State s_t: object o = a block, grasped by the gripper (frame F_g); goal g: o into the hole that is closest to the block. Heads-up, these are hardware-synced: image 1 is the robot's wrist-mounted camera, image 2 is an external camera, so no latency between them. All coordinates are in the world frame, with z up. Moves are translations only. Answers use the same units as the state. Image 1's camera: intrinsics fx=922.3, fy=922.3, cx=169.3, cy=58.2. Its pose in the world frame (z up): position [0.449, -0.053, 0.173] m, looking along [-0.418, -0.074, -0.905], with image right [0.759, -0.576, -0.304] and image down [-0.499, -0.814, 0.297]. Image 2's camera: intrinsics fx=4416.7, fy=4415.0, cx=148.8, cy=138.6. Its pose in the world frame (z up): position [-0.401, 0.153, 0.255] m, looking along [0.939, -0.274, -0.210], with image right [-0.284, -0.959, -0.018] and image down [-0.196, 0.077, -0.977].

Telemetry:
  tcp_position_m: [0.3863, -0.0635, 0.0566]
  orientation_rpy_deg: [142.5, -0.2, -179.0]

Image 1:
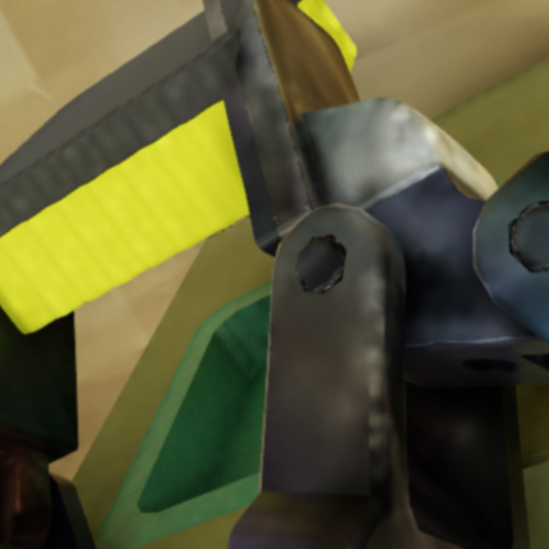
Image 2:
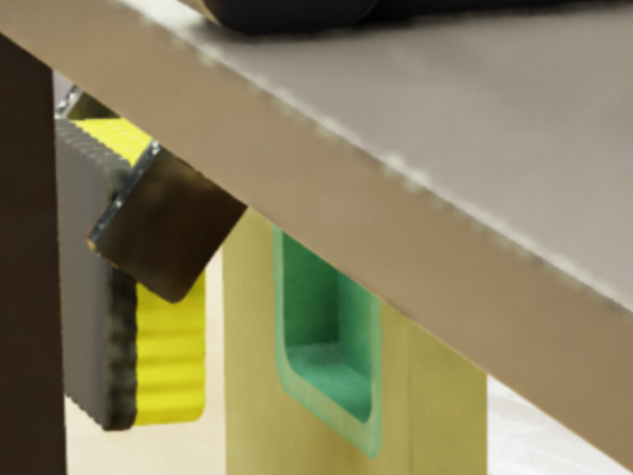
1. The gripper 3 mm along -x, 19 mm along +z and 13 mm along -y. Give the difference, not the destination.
[-0.0030, -0.0130, 0.0190]
